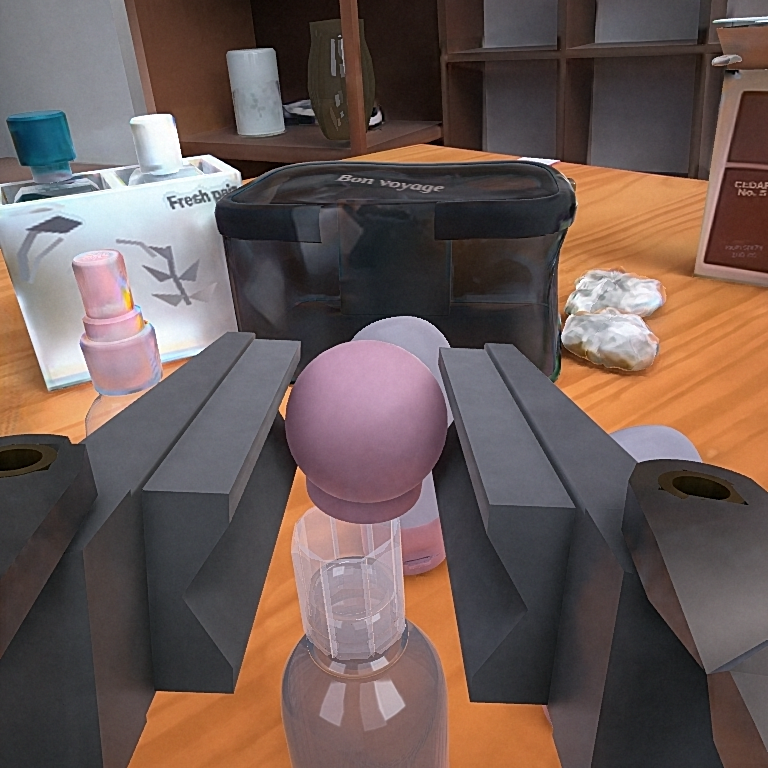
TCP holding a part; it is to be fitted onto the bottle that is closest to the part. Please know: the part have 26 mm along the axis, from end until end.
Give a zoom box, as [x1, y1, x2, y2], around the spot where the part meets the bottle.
[230, 290, 580, 640]
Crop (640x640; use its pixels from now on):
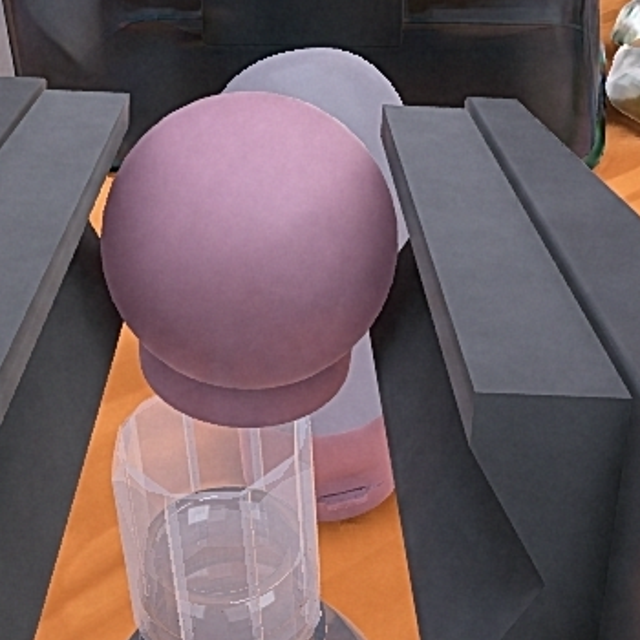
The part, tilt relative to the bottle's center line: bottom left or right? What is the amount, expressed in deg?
Left, 6°
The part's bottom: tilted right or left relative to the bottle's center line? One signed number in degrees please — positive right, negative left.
-6
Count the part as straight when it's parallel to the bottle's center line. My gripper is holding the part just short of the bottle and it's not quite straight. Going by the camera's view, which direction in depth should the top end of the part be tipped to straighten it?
Away from the camera
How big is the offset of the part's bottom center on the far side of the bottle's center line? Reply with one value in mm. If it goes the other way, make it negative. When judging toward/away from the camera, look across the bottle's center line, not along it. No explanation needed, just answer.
4.7
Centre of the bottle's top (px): (211, 434)
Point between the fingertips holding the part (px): (251, 215)
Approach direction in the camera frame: [0.06, 0.88, 0.47]
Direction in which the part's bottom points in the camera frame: [-0.05, 0.84, 0.54]
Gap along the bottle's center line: 4.9 mm
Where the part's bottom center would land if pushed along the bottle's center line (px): (248, 397)
